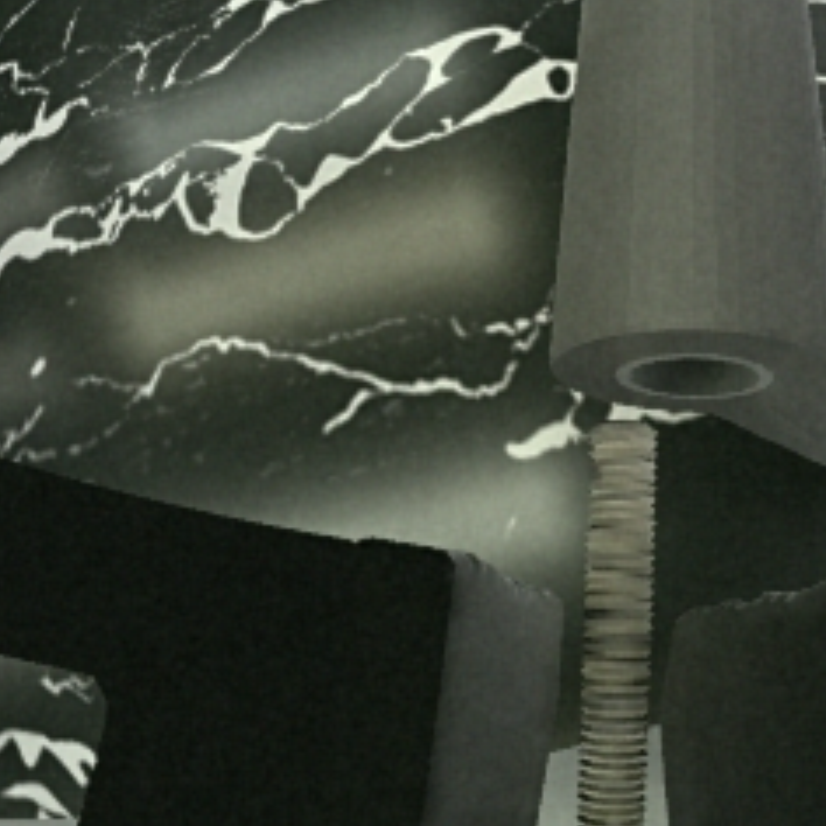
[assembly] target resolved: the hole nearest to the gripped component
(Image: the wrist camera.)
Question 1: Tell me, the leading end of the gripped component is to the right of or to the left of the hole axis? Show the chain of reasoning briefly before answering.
Leading end at (623, 425), hole at (694, 378)
Gap along the axis ≈ 4.1 mm
Pushed straight in, it lands at (625, 382)
Its miss has a component of 68.1 px to the left
Scale that way ≈ 11.14 px/mm
Offset = 68.1 / 11.14 = 6.1 mm
So: Left
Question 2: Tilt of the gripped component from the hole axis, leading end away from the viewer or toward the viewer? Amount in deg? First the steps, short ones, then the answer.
If it were straight, the gripped component would be seen about 77° from end-on
It's seen about 76° from end-on
Its tail end leans 77 - 76 = 1° toward the viewer, so its leading end points away from the viewer
So: Away, 1 degree
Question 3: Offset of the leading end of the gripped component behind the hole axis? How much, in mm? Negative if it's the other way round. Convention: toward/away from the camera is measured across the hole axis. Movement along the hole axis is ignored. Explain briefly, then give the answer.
Leading end at (623, 425), hole at (694, 378)
Gap along the axis ≈ 4.1 mm
Pushed straight in, it lands at (625, 382)
Its miss has a component of 6.0 px away from the viewer
Scale that way ≈ 3.12 px/mm
Offset = 6.0 / 3.12 = 1.9 mm
So: 1.9
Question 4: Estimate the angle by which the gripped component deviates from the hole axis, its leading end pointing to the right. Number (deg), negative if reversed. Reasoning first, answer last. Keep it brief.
Leading end at (623, 425)
30 mm back along its center line: (612, 764)
If it were straight, that would be at (607, 762)
The difference has a component of 6.1 px to the right
At about 11.7 px/mm, that's 6.1 / 11.7 = 0.5 mm
Its tail end leans asin(0.5 / 30) = 1° that way, so its leading end points to the left
So: -1
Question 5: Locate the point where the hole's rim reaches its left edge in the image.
(627, 376)
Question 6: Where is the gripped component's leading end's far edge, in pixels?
(624, 433)
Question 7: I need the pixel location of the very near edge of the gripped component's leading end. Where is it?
(622, 417)
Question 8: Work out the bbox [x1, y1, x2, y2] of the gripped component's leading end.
[590, 417, 656, 433]
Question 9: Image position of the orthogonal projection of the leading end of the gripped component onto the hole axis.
(693, 423)
